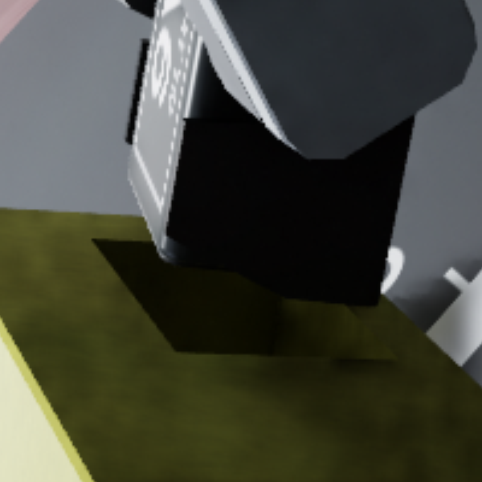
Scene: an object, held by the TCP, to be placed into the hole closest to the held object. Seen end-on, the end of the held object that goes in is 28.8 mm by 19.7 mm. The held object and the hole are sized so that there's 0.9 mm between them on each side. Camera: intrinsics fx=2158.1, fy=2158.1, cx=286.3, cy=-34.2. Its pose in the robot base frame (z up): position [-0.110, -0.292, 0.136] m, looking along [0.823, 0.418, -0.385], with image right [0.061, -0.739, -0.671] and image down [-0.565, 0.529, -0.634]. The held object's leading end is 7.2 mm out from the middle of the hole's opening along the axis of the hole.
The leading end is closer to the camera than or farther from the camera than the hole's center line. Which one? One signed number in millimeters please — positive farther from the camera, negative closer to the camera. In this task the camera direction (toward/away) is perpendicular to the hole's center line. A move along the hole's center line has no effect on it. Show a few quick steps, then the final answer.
Leading end at (243, 243), hole at (237, 296)
Gap along the axis ≈ 7.2 mm
Pushed straight in, it lands at (230, 317)
Its miss has a component of 22.3 px closer to the camera
Scale that way ≈ 3.42 px/mm
Offset = 22.3 / 3.42 = 6.5 mm
Answer: -6.5

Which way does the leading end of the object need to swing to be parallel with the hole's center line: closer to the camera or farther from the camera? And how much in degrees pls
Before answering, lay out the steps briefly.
Leading end at (243, 243)
10 mm back along its center line: (262, 139)
If it were straight, that would be at (260, 138)
The difference has a component of 0.3 px closer to the camera
At about 2.67 px/mm, that's 0.3 / 2.67 = 0.1 mm
Its back end leans asin(0.1 / 10) = 1° that way, so its leading end points farther from the camera
Answer: closer, 1 deg

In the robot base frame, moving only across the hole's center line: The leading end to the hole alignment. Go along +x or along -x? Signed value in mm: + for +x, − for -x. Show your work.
Move right ≈ 0.3 mm, along [-0.03, -0.64, -0.77]
Move farther from the camera ≈ 6.5 mm, along [0.90, 0.31, -0.30]
x: 0.3 × -0.03 + 6.5 × 0.9 = 5.8 mm
Answer: 5.8

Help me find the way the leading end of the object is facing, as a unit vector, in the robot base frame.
[-0.41, 0.72, -0.56]

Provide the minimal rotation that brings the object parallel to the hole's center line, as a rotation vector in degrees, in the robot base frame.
[-1, 0, 1]

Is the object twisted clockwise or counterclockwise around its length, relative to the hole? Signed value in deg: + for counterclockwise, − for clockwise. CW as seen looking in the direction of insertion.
-8

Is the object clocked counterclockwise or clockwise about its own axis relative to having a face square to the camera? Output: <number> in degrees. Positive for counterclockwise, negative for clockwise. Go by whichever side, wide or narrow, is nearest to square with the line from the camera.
13

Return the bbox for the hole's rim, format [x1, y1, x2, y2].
[90, 238, 400, 360]

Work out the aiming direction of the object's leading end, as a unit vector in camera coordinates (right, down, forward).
[-0.18, 0.97, 0.18]

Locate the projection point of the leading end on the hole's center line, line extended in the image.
(249, 223)
